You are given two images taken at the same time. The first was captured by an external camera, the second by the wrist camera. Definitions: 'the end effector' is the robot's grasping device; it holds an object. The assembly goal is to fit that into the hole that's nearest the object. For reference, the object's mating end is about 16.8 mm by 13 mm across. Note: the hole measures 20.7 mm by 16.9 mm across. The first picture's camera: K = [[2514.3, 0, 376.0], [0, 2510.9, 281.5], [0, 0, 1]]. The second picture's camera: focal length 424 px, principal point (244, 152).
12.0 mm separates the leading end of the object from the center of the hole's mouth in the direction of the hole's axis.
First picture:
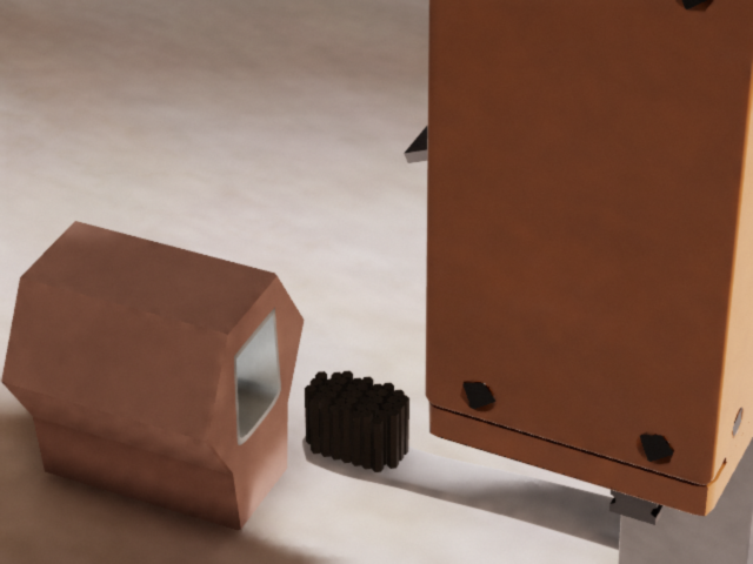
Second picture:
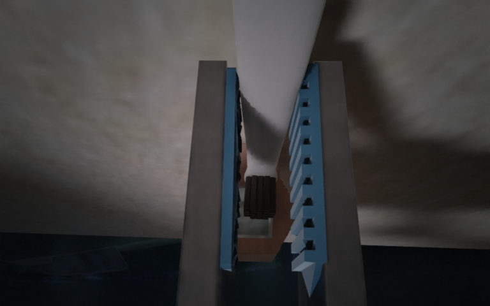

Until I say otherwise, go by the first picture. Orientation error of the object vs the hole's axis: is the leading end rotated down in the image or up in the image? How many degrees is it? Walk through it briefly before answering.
Leading end at (305, 411)
50 mm back along its center line: (543, 482)
If it were straight, that would be at (544, 479)
The difference has a component of 3.1 px down in the image
At about 5.33 px/mm, that's 3.1 / 5.33 = 0.6 mm
Its rear end leans asin(0.6 / 50) = 1° that way, so its leading end points up in the image
So: Up, 1 deg
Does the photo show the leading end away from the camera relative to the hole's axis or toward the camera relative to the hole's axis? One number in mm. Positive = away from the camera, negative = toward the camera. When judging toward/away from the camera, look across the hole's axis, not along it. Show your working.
Leading end at (305, 411), hole at (257, 378)
Gap along the axis ≈ 12.0 mm
Pushed straight in, it lands at (250, 396)
Its miss has a component of 1.3 px toward the camera
Scale that way ≈ 1.96 px/mm
Offset = 1.3 / 1.96 = 0.7 mm
So: -0.7
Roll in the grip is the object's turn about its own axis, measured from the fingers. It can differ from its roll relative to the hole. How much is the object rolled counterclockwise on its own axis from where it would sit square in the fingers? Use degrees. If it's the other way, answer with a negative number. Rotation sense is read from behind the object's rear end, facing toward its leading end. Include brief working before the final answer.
Across its leading end, its midline runs from (305, 378) to (306, 444)
Square in the fingers, that would run from (304, 379) to (307, 443)
So it's rolled about 2° clockwise
So: -2
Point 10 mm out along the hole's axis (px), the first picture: (302, 391)
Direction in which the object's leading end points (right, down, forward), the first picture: [-0.90, -0.25, 0.35]
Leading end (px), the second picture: (259, 200)
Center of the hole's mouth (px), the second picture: (252, 211)
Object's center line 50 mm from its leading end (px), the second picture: (263, 164)
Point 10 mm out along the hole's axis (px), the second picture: (252, 206)
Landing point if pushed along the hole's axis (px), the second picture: (259, 205)
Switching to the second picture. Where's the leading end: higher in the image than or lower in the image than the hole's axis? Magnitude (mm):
Higher, 2.3 mm
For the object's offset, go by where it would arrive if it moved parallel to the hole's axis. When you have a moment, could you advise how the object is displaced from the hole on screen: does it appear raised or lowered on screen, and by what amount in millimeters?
Raised, 2.3 mm
